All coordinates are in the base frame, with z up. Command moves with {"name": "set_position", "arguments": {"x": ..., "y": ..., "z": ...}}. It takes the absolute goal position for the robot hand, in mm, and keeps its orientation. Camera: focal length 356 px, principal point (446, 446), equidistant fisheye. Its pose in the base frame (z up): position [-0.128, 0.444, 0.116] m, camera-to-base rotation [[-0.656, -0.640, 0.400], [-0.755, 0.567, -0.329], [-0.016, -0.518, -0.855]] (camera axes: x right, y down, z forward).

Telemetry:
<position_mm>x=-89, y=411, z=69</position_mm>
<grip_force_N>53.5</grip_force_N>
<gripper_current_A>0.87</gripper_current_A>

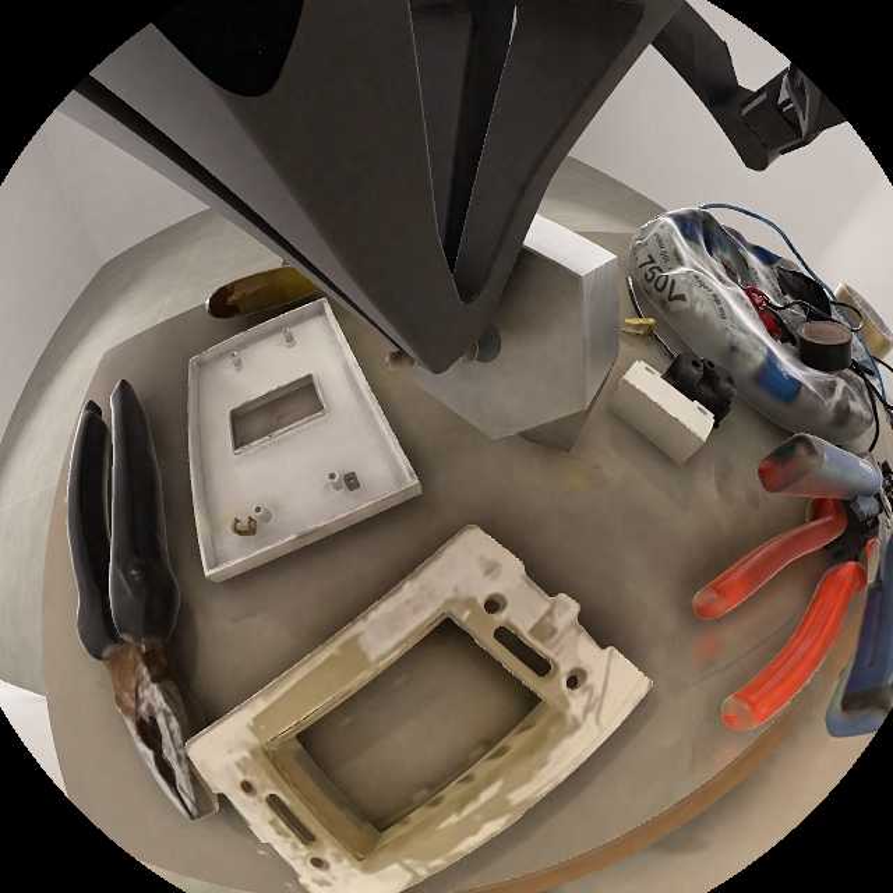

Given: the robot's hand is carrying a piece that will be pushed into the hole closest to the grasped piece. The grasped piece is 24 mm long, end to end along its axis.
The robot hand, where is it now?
x=-89, y=411, z=69
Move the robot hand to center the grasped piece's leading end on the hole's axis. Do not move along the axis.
{"name": "set_position", "arguments": {"x": -90, "y": 410, "z": 71}}
